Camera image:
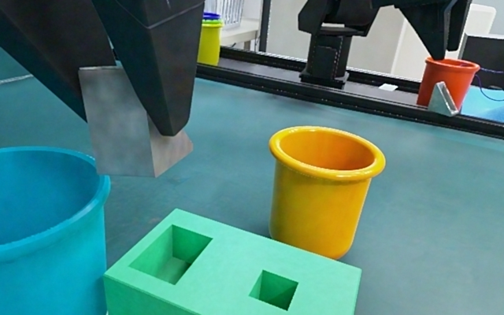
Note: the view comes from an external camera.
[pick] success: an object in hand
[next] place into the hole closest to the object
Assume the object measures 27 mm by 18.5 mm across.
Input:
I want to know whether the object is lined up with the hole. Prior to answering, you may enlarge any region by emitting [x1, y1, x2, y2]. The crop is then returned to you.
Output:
[0, 5, 310, 315]
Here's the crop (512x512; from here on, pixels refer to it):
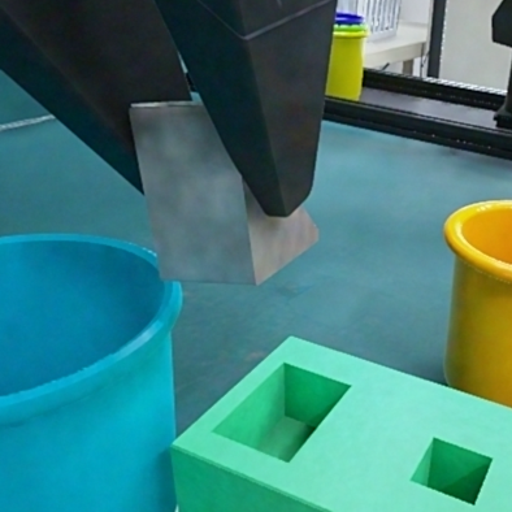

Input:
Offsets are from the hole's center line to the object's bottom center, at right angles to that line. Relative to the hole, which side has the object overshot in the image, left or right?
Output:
Left

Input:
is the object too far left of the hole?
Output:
yes

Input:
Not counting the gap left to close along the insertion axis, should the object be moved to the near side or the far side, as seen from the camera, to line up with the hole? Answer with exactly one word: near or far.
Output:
far

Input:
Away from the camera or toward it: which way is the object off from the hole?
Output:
toward

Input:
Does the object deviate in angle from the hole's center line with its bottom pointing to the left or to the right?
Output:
right

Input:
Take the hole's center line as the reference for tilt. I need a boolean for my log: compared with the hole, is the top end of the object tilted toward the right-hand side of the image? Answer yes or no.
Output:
no

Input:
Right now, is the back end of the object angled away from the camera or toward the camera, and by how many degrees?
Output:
Away from the camera, 10 degrees

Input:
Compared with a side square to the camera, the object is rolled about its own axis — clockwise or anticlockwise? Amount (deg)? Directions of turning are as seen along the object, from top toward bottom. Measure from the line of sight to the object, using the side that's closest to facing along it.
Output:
clockwise, 31 degrees

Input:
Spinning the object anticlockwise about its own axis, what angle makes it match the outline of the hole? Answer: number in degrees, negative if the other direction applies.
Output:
-8

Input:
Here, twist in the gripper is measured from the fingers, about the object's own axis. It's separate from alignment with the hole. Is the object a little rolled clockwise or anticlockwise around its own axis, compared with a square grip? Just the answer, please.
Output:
anticlockwise

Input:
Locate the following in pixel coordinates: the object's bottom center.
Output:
x=247, y=259

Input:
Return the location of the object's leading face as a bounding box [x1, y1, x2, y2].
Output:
[161, 238, 319, 286]

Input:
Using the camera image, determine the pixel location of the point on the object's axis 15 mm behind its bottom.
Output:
x=236, y=182

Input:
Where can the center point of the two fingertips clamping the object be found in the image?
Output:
x=228, y=206

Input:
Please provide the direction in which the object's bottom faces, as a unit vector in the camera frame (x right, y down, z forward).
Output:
[0.05, 0.95, 0.30]

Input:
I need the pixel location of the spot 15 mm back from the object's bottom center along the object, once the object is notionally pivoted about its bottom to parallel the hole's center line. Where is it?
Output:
x=243, y=185

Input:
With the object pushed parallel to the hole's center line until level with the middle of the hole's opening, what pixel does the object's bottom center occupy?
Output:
x=254, y=425

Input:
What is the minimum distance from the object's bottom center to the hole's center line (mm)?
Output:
9 mm
